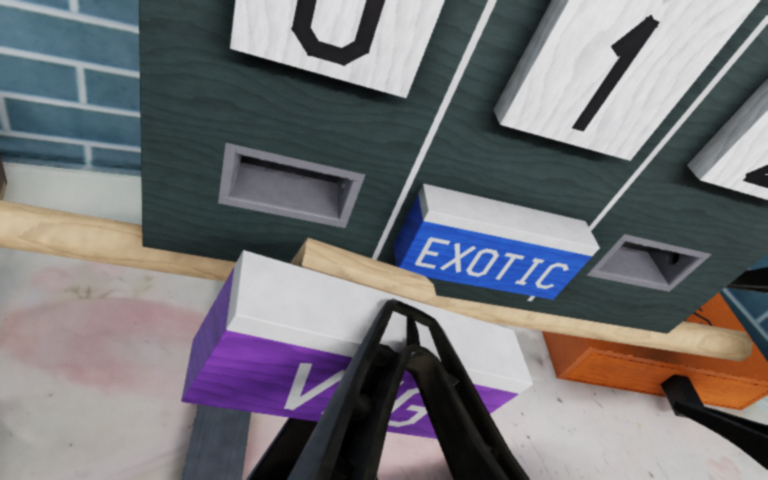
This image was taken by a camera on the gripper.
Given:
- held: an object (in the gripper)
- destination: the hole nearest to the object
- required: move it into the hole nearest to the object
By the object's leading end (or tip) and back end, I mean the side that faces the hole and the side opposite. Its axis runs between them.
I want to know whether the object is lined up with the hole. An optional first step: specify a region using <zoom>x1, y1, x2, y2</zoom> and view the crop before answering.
<zoom>130, 0, 550, 420</zoom>
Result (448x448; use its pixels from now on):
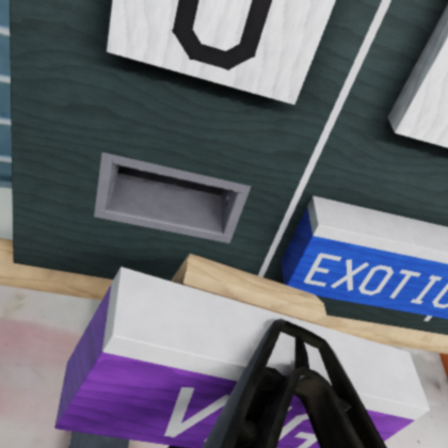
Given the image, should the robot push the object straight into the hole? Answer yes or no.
No. Swing the object's back end 3.0° left, pivoting on its leading end. Roll it 12.9° counterclockwise, as seen from its back end. Move the object 22.1 mm left and 13.8 mm to the far side. Then push it straight in.
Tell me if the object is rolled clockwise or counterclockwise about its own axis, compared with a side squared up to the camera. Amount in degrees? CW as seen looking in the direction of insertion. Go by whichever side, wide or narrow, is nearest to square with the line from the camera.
33.0° clockwise
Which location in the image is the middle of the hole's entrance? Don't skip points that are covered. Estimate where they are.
[171, 201]
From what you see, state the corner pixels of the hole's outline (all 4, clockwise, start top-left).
[113, 164], [237, 192], [222, 233], [106, 210]
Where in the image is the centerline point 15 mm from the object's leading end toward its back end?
[246, 339]
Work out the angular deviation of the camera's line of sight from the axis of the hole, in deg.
38.9
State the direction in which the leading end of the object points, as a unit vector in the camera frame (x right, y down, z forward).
[-0.12, -0.70, 0.70]
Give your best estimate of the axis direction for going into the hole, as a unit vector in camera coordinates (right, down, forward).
[-0.06, -0.70, 0.71]
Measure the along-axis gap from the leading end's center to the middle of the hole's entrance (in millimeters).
53.6
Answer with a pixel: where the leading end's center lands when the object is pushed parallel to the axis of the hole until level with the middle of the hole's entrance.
[237, 173]
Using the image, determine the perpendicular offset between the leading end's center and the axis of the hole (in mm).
26.1
